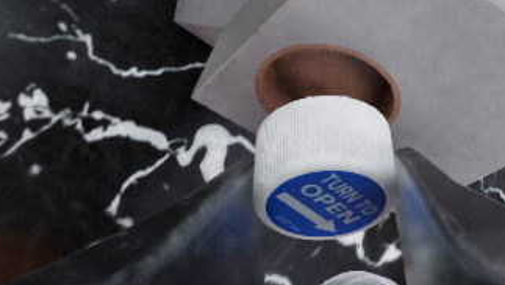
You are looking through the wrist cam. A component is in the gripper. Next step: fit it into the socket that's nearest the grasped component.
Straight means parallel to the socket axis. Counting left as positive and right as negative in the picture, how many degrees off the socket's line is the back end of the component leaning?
-12°
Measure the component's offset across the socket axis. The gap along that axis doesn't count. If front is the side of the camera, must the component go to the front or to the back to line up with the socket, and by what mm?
To the front, 6.1 mm.
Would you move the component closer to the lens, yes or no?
Yes
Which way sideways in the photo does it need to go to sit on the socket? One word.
left
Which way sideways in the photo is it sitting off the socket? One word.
right
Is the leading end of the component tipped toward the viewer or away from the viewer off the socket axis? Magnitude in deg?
2° away
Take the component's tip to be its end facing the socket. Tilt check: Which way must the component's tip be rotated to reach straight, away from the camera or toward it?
The tip must be rotated 2° toward the camera.
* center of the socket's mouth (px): (326, 96)
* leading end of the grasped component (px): (323, 138)
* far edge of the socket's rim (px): (318, 136)
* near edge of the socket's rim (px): (335, 50)
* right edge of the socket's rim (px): (393, 110)
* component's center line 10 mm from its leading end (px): (325, 179)
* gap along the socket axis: 6.9 mm
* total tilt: 12°
